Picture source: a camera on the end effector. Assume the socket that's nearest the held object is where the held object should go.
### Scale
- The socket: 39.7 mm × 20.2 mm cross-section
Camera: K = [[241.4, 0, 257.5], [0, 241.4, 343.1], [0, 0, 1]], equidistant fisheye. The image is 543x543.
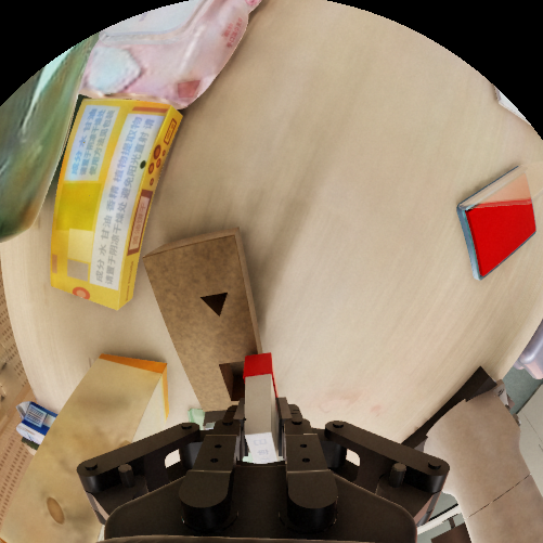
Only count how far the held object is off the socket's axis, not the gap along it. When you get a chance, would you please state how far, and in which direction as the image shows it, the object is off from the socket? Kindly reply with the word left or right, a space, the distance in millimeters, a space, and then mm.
right 17.6 mm
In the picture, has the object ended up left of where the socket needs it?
No
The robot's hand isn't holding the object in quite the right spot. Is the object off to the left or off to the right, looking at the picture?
It's off to the right.
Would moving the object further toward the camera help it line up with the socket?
No
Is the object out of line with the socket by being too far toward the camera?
Yes
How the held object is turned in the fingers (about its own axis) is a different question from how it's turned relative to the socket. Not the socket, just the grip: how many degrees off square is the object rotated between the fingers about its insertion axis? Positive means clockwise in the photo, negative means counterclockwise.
-8°
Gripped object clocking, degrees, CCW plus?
+8°
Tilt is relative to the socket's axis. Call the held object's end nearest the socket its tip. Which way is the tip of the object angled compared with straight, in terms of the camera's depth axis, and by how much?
Away from the camera, 4°
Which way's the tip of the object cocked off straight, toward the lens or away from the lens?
Away
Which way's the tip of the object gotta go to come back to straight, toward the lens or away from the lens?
Toward
